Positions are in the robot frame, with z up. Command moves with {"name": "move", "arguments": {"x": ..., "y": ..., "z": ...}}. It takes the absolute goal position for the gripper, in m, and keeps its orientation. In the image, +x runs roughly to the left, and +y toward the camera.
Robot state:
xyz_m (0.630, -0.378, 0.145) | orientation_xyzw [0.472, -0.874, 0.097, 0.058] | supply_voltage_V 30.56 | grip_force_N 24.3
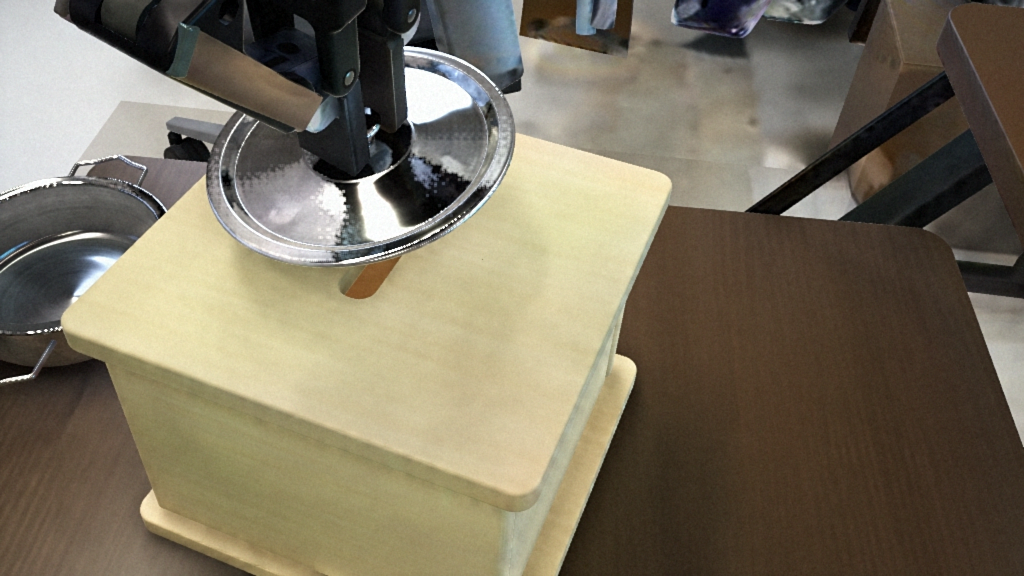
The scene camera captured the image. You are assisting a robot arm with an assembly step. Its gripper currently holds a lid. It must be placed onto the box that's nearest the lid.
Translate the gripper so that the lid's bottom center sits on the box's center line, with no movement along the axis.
{"name": "move", "arguments": {"x": 0.620, "y": -0.367, "z": 0.145}}

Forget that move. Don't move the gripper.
{"name": "move", "arguments": {"x": 0.630, "y": -0.378, "z": 0.145}}
